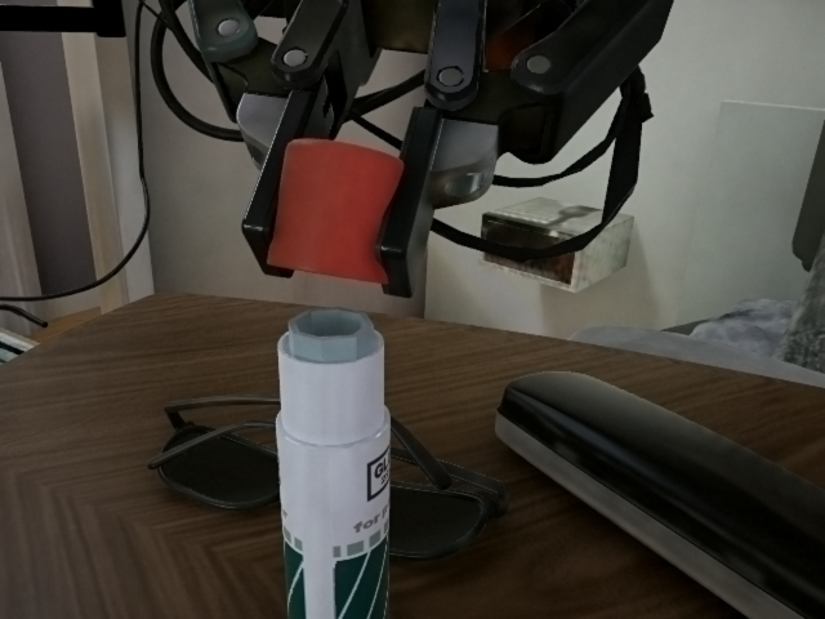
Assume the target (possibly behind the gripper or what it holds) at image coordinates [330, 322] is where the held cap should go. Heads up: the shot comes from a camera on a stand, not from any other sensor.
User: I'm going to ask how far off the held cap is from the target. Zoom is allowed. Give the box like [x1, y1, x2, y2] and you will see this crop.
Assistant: [150, 80, 490, 420]
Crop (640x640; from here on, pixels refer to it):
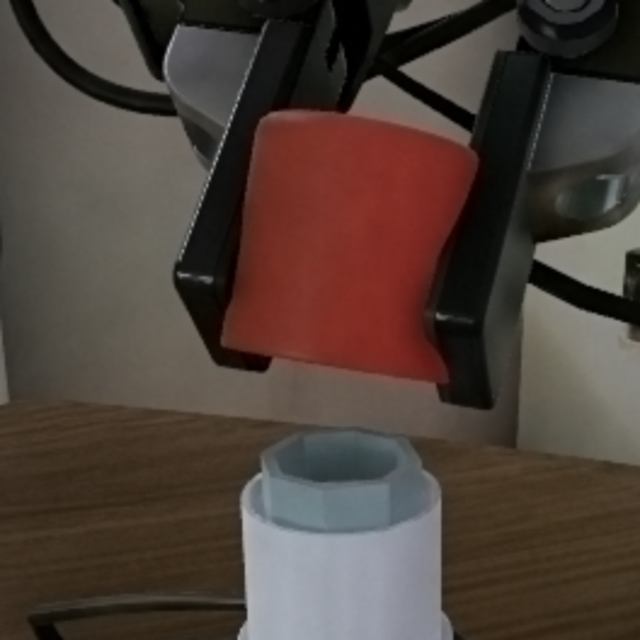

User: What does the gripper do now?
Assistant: Swing the held cap's back end 11 degrees left and 18 degrees closer to the camera, pivoting on its bottom. Move the held cap 0.0024 m closer to the camera. Then slide it straight on.

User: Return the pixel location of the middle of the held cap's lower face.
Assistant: (335, 365)

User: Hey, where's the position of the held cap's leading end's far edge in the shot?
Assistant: (329, 361)

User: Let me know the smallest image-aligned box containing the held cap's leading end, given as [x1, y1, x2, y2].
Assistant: [220, 346, 447, 384]

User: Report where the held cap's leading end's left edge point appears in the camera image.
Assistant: (220, 345)

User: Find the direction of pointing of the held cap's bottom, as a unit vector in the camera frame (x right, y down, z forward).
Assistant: [-0.17, 0.98, 0.05]

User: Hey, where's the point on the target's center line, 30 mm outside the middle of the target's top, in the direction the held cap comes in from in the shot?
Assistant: (333, 200)

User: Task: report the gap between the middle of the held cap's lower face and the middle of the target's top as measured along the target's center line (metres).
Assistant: 0.0104 m

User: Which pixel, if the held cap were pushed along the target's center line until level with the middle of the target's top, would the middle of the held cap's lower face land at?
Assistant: (338, 448)
